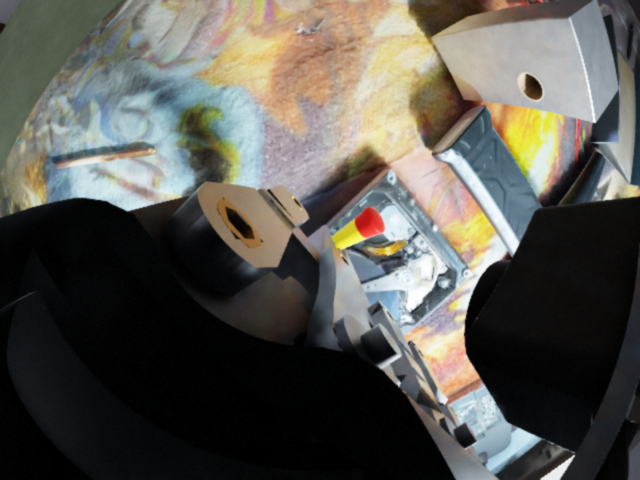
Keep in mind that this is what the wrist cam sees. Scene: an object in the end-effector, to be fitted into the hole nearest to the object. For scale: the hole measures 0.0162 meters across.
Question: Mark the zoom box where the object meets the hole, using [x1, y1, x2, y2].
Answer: [300, 10, 640, 350]
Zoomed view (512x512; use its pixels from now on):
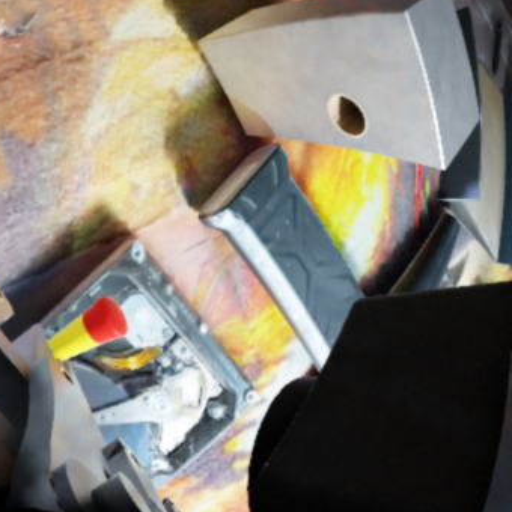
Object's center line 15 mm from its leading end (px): [78, 336]
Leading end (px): [117, 313]
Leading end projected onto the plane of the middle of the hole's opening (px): [347, 117]
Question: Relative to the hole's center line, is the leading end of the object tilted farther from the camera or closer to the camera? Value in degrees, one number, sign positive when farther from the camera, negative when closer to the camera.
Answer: -27
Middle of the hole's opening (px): [347, 116]
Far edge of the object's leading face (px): [124, 309]
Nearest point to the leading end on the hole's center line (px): [116, 312]
